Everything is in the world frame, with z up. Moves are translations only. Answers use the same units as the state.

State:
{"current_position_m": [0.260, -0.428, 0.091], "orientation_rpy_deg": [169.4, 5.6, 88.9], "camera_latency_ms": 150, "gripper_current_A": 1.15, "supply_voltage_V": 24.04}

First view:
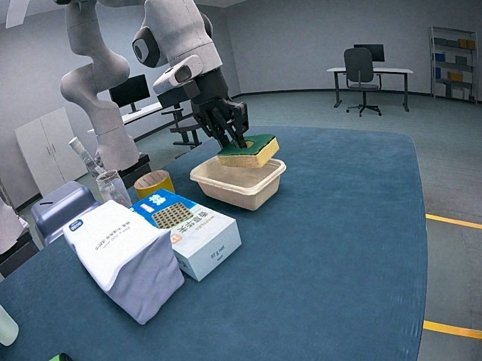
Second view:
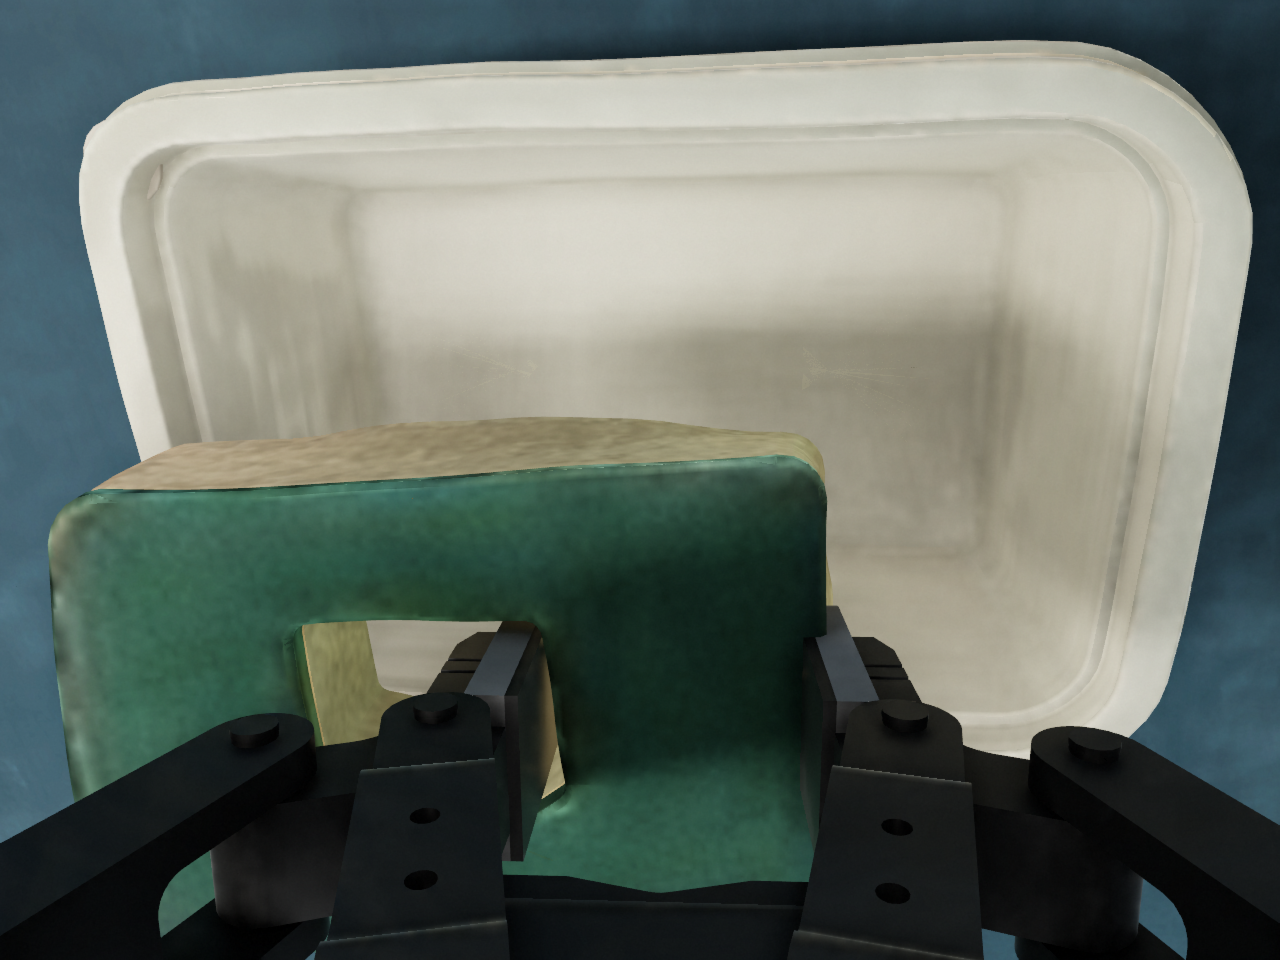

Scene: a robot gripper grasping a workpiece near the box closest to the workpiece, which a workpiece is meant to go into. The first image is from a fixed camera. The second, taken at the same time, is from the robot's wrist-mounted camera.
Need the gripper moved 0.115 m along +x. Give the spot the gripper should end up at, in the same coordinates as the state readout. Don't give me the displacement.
[0.375, -0.428, 0.091]

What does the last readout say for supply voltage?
24.04 V
